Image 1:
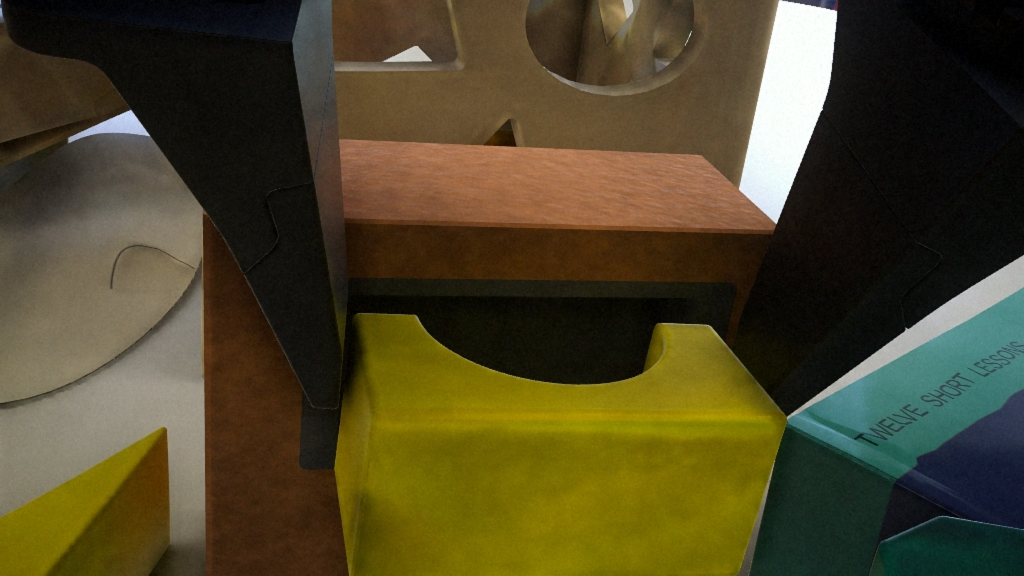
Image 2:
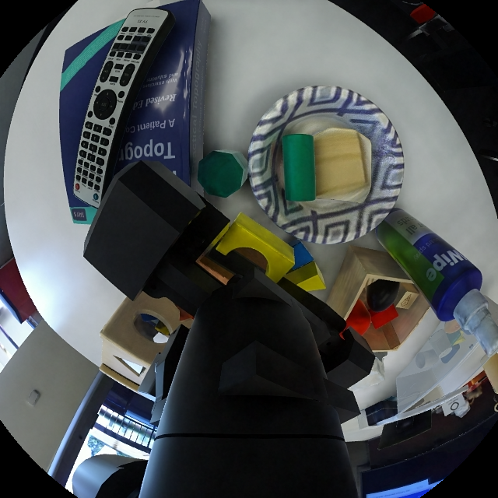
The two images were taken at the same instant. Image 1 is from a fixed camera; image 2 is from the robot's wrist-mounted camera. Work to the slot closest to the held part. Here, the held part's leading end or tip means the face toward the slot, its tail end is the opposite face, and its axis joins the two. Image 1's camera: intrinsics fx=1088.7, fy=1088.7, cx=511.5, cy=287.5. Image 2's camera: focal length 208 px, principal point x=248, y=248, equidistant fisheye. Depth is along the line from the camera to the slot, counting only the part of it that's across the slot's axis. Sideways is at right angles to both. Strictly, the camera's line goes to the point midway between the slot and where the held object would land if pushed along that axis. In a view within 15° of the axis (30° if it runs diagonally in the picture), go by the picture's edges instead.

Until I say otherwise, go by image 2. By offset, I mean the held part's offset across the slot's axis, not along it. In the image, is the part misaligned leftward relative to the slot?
No
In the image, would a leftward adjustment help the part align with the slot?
Yes
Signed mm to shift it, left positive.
2.1 mm
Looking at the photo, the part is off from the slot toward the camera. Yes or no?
Yes
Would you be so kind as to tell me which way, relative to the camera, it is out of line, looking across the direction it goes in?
Toward the camera
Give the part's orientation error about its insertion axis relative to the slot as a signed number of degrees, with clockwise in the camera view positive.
3°
